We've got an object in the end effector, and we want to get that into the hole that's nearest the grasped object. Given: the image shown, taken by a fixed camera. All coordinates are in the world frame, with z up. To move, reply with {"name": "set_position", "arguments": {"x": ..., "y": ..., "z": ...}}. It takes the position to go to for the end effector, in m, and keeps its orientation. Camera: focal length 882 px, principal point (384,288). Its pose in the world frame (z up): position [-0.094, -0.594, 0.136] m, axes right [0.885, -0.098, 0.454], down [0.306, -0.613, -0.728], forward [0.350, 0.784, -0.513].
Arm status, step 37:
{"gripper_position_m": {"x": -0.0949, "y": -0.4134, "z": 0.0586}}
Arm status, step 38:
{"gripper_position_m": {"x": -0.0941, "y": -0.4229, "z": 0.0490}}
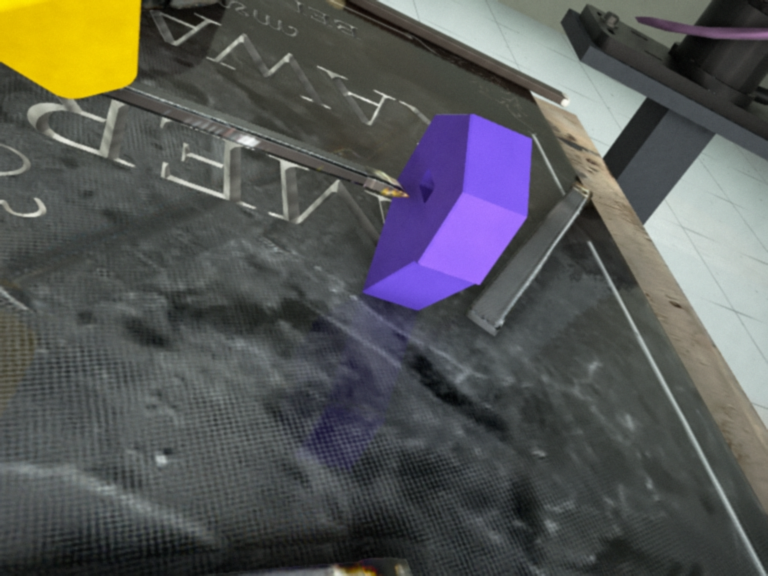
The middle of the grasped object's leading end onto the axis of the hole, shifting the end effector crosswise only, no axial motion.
{"name": "set_position", "arguments": {"x": -0.0942, "y": -0.4211, "z": 0.0515}}
